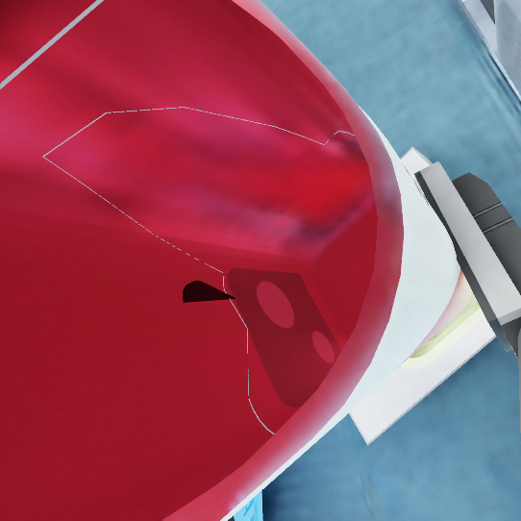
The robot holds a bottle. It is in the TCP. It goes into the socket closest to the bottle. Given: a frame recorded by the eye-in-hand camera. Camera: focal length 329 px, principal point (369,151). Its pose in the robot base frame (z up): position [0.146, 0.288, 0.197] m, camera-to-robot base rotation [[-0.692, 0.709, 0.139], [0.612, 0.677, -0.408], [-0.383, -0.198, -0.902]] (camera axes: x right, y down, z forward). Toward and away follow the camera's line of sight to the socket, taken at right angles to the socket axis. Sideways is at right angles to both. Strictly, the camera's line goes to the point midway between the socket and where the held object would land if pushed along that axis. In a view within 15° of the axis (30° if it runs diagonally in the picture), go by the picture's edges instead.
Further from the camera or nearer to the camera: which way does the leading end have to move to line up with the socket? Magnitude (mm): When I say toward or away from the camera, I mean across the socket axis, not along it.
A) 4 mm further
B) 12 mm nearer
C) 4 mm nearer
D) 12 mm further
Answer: C
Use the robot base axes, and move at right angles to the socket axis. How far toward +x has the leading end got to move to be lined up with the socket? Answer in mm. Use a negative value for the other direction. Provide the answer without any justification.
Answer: -3
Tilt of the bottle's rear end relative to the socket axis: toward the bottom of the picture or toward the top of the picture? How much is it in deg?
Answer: 7° up
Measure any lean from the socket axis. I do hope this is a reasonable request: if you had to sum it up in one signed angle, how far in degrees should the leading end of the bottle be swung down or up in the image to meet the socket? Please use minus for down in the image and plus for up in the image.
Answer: +7°
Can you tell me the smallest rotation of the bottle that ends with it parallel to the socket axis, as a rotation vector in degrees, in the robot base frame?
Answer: [-5, 10, 0]
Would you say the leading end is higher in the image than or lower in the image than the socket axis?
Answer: higher
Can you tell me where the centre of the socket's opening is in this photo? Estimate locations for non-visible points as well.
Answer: (407,271)
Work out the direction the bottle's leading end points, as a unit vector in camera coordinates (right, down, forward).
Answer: [0.31, 0.37, 0.88]
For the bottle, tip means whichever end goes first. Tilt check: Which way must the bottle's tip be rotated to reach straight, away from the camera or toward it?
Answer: The tip must be rotated 8° toward the camera.
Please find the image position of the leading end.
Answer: (388,273)
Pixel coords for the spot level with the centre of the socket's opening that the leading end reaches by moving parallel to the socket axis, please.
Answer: (397,270)
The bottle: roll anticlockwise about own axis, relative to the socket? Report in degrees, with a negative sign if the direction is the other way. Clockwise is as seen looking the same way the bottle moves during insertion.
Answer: 0
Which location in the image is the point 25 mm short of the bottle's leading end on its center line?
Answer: (371,271)
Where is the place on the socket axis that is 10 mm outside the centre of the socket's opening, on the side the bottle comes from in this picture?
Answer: (401,274)
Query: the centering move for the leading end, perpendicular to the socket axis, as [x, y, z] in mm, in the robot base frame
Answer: [-3.4, 3.7, 0.0]
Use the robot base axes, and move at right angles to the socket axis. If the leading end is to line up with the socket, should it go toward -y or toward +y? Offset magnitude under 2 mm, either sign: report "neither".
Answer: +y
